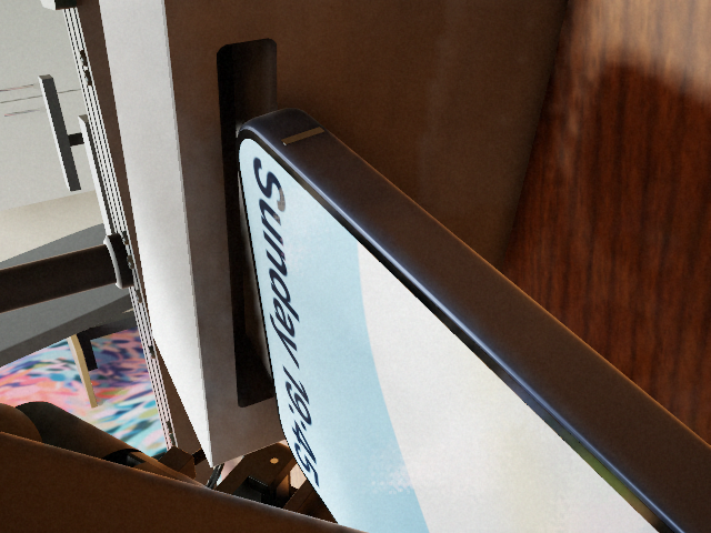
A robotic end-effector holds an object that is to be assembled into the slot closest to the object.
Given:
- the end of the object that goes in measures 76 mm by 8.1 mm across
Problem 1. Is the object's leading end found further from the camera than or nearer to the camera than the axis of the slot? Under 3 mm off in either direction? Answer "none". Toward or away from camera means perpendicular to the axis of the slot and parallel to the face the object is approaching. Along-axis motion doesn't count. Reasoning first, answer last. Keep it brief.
Leading end at (278, 293), slot at (253, 257)
Gap along the axis ≈ 4.6 mm
Pushed straight in, it lands at (268, 277)
Its miss has a component of 24.6 px further from the camera
Scale that way ≈ 4.11 px/mm
Offset = 24.6 / 4.11 = 6.0 mm
Answer: further
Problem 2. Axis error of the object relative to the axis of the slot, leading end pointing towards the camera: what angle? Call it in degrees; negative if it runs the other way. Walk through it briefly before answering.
If it were straight, the object would be seen about 48° from end-on
It's seen about 46° from end-on
Its rear end leans 48 - 46 = 2° nearer to the camera, so its leading end points further from the camera
Answer: -2
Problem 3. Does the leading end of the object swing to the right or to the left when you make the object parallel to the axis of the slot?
right
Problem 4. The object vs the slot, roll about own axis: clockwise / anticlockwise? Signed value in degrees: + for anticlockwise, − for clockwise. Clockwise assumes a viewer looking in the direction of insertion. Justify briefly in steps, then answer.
Across its leading end, its midline runs from (257, 302) to (299, 284)
Matched to the slot, that would run from (257, 301) to (299, 286)
So it's rolled about 5° anticlockwise
Answer: 5
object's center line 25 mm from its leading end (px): (355, 386)
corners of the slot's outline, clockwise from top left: (215, 46), (276, 36), (279, 395), (238, 409)
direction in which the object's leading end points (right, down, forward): [-0.52, -0.53, 0.67]
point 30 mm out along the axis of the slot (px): (333, 381)
